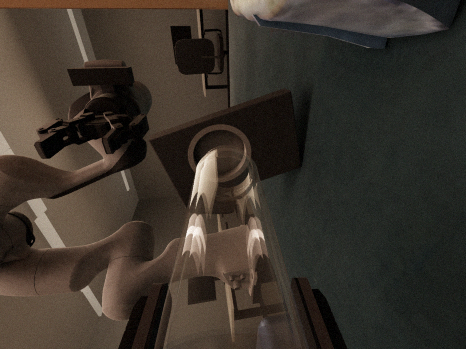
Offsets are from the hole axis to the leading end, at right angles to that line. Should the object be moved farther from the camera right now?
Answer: No
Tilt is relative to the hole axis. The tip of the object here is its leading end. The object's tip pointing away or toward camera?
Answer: away
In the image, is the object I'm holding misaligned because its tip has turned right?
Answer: Yes
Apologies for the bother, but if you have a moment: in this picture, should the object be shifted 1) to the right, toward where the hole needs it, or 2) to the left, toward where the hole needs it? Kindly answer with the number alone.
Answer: 2
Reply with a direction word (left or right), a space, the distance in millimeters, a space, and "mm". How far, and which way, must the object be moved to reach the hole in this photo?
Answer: left 3.2 mm
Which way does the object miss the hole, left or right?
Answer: right
